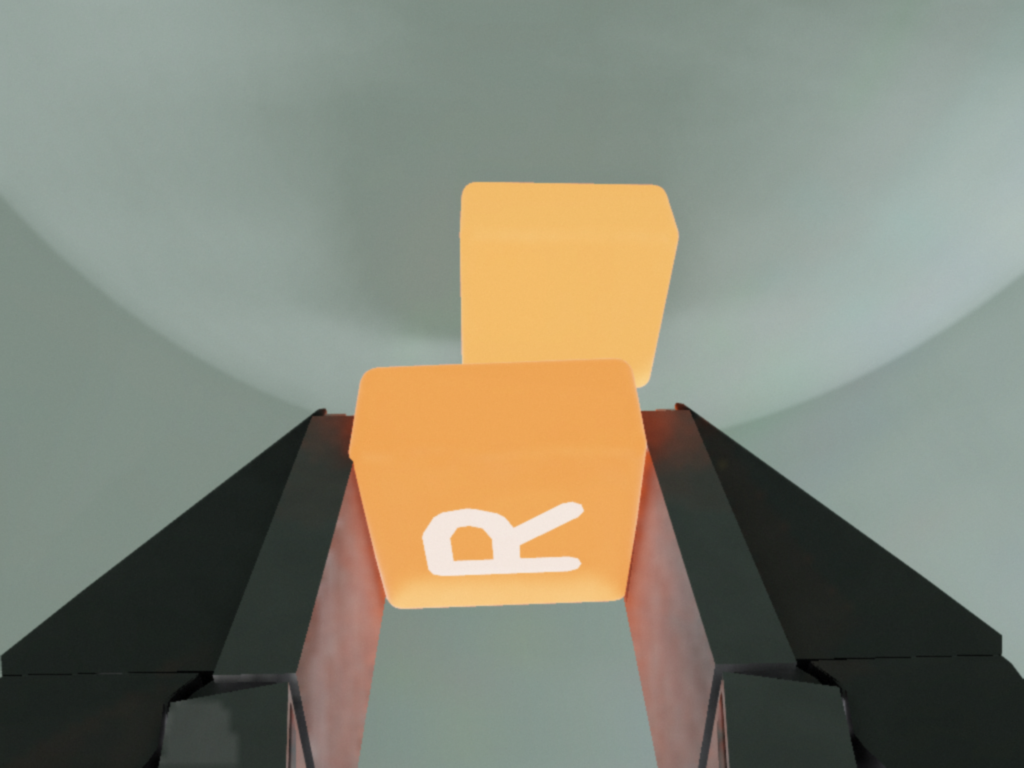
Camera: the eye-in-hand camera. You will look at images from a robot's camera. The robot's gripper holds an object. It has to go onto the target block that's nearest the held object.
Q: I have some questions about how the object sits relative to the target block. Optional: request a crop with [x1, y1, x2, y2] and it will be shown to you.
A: [150, 150, 730, 730]
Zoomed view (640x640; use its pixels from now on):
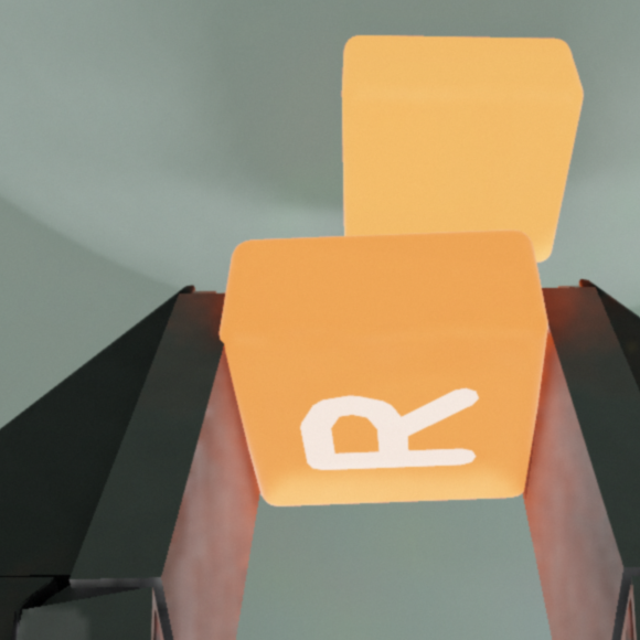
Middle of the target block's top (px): (456, 186)
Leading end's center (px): (387, 325)
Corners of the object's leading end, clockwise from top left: (232, 232), (531, 220), (513, 400), (272, 410)
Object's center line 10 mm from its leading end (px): (389, 396)
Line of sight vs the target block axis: 39°
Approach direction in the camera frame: [-0.02, -0.69, 0.73]
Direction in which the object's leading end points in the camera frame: [-0.02, -0.70, 0.72]
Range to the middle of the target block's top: 12.1 cm
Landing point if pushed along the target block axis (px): (385, 184)
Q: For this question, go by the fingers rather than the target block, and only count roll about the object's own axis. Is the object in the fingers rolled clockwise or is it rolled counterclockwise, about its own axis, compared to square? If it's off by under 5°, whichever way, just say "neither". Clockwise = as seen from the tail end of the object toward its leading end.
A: neither
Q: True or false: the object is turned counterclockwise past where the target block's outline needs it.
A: True
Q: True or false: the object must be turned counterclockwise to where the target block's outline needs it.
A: False
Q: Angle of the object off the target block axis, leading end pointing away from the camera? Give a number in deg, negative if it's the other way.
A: -1
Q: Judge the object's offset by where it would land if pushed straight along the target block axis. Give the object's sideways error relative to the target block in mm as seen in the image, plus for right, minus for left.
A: -9.7 mm
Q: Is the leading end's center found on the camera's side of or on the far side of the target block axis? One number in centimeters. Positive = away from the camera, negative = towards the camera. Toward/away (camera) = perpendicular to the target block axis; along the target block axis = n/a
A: -0.11
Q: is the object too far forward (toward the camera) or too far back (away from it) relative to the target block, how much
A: too far forward, 1.1 mm
